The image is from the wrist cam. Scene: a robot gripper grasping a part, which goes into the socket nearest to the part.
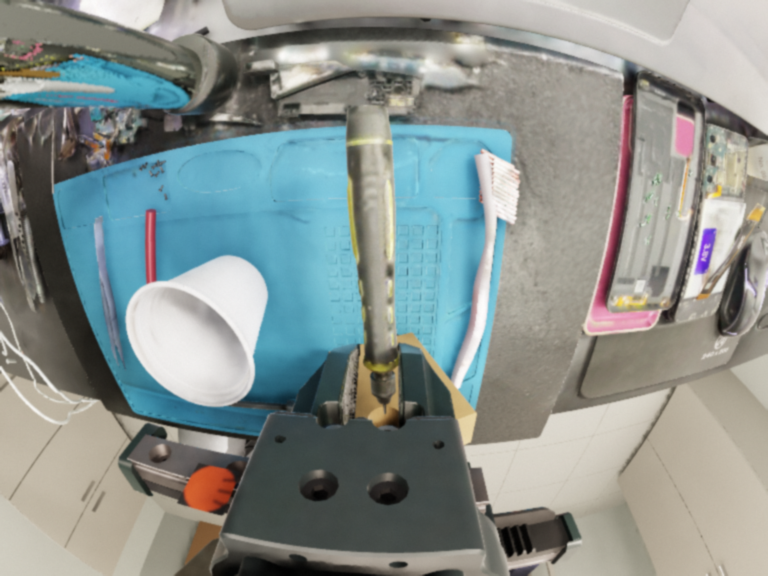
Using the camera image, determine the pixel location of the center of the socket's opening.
[385, 418]
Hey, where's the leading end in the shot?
[385, 413]
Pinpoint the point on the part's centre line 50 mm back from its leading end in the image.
[378, 310]
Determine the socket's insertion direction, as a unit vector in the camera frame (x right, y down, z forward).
[0.04, 0.90, 0.44]
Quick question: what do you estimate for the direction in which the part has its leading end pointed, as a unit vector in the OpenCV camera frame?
[0.05, 0.95, 0.31]
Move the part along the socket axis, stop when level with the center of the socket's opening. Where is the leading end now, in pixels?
[385, 418]
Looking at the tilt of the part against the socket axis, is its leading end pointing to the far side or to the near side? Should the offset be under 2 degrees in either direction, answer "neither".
Near side
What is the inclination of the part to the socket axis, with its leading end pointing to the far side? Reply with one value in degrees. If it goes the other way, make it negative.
-8
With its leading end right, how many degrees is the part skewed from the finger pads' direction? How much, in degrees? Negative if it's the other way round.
+3
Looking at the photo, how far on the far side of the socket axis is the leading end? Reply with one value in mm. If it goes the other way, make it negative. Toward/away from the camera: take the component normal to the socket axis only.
-0.2
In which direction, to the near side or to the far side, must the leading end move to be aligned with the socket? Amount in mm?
Far side, 0.2 mm
